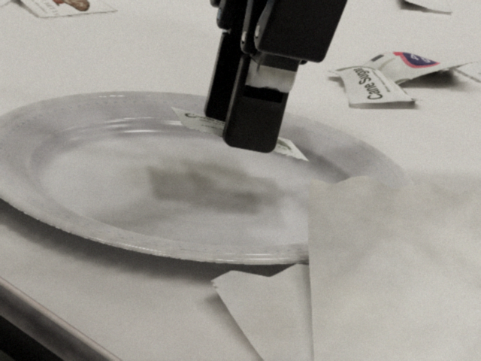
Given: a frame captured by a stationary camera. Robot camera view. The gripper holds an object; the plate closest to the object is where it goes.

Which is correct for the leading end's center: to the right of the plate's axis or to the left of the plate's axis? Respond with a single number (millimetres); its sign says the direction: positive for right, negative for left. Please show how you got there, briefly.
Leading end at (238, 134), plate at (197, 166)
Gap along the axis ≈ 18.7 mm
Pushed straight in, it lands at (232, 176)
Its miss has a component of 36.2 px right
Scale that way ≈ 2.37 px/mm
Offset = 36.2 / 2.37 = 15.3 mm
=> 15.3
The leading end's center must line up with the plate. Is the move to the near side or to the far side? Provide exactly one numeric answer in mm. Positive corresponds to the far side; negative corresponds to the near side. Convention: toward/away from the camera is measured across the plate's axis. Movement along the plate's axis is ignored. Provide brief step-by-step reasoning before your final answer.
Leading end at (238, 134), plate at (197, 166)
Gap along the axis ≈ 18.7 mm
Pushed straight in, it lands at (232, 176)
Its miss has a component of 5.2 px to the near side
Scale that way ≈ 0.85 px/mm
Offset = 5.2 / 0.85 = 6.1 mm
=> 6.1
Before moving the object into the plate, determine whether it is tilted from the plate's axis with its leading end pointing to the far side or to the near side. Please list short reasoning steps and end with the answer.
Leading end at (238, 134)
10 mm back along its center line: (245, 112)
If it were straight, that would be at (241, 112)
The difference has a component of 1.4 px to the far side
At about 0.79 px/mm, that's 1.4 / 0.79 = 1.8 mm
Its rear end leans asin(1.8 / 10) = 10° that way, so its leading end points to the near side
=> near side
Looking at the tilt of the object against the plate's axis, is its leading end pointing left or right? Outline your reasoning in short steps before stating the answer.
Leading end at (238, 134)
10 mm back along its center line: (245, 112)
If it were straight, that would be at (241, 112)
The difference has a component of 4.5 px right
At about 2.41 px/mm, that's 4.5 / 2.41 = 1.9 mm
Its rear end leans asin(1.9 / 10) = 11° that way, so its leading end points left
=> left
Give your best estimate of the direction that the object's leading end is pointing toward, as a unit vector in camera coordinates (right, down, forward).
[-0.31, 0.93, 0.19]
